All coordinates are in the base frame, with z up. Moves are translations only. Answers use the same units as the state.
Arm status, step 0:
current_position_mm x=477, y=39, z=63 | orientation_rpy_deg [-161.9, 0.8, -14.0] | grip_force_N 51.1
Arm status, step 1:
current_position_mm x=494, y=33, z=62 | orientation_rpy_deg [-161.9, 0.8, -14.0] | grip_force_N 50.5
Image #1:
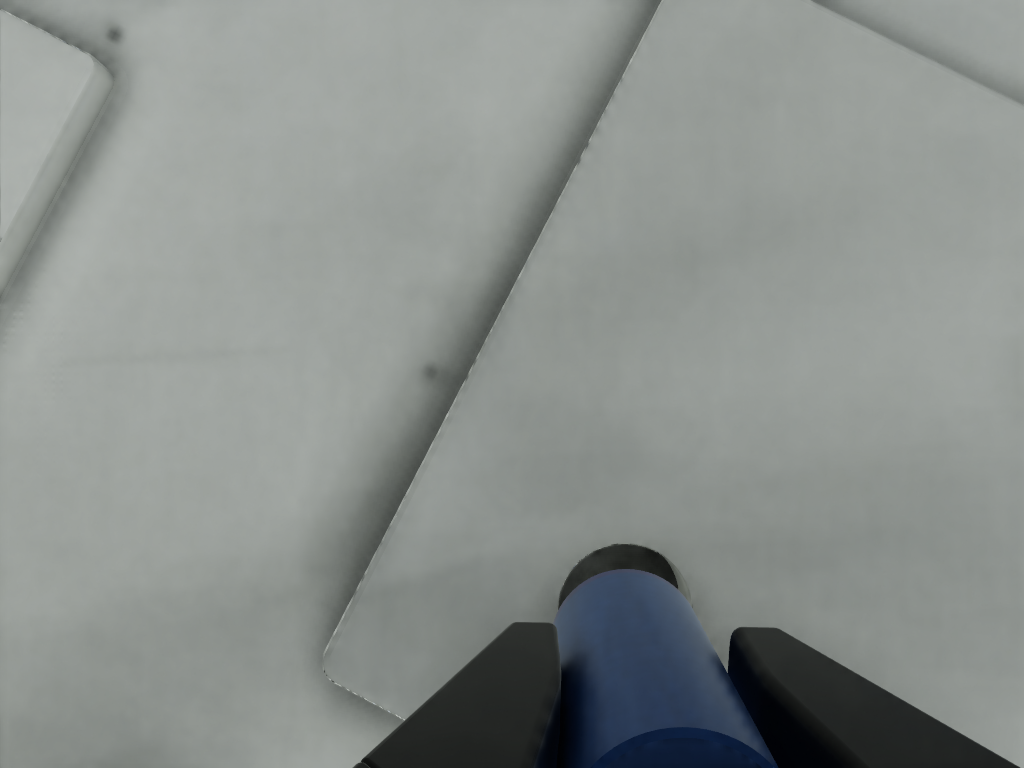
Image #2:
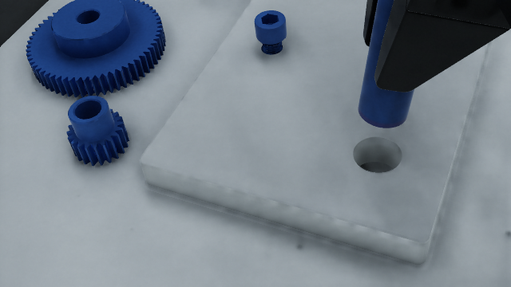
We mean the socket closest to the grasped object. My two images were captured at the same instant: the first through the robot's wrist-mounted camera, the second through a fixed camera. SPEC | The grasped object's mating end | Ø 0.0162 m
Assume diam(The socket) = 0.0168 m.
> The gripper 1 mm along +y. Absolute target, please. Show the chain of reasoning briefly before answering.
Now at x=494, y=33, z=62
Move by x=0, y=1, z=0
x: 494 + 0 = 494
y: 33 + 1 = 34
z: 62 + 0 = 62
Final answer: x=494, y=34, z=62
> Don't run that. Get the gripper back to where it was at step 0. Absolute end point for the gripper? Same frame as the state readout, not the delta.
x=477, y=39, z=63
